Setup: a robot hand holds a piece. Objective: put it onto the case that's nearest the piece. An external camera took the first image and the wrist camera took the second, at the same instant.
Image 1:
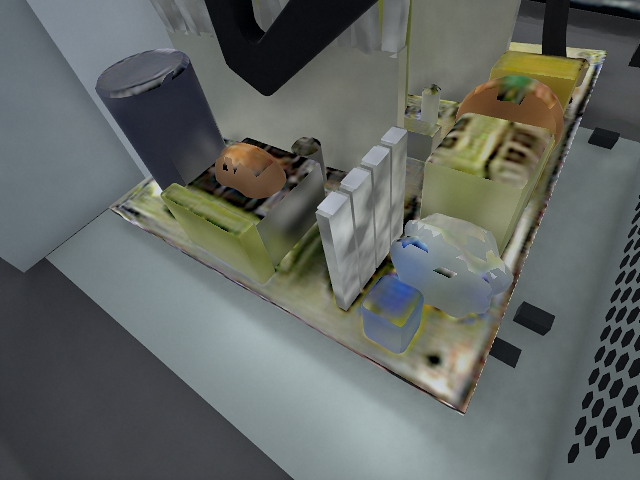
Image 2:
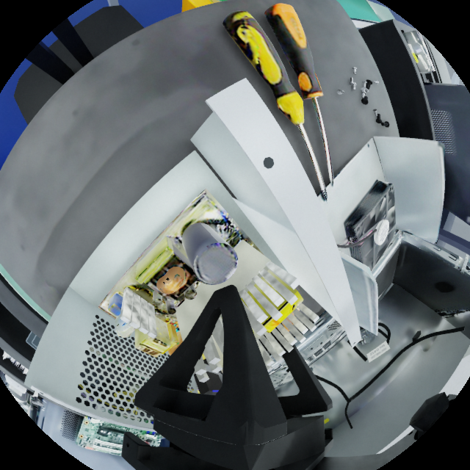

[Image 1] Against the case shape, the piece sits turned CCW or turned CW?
CCW
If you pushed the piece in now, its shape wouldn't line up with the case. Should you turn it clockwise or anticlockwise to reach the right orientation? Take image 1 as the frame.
Turn it clockwise.
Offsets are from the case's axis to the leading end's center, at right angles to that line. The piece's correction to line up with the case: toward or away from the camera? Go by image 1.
Toward
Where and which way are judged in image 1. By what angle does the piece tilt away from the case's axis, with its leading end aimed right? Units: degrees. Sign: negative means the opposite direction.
4
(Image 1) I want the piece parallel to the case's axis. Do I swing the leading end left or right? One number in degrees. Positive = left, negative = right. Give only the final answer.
4
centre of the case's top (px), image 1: (352, 198)
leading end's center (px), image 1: (373, 129)
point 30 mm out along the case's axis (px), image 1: (351, 118)
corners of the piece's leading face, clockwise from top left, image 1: (111, 211), (341, 29), (605, 56), (463, 416)
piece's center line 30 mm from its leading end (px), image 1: (369, 32)
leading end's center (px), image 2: (214, 305)
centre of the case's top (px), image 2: (187, 288)
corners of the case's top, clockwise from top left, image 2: (195, 149), (293, 278), (189, 358), (68, 285)
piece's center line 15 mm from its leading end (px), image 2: (220, 318)
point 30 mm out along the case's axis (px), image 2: (192, 315)
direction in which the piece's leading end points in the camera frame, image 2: [-0.39, -0.30, 0.87]
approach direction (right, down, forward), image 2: [-0.32, -0.35, 0.88]
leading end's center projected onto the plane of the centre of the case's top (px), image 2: (211, 298)
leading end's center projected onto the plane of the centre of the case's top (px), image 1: (372, 152)
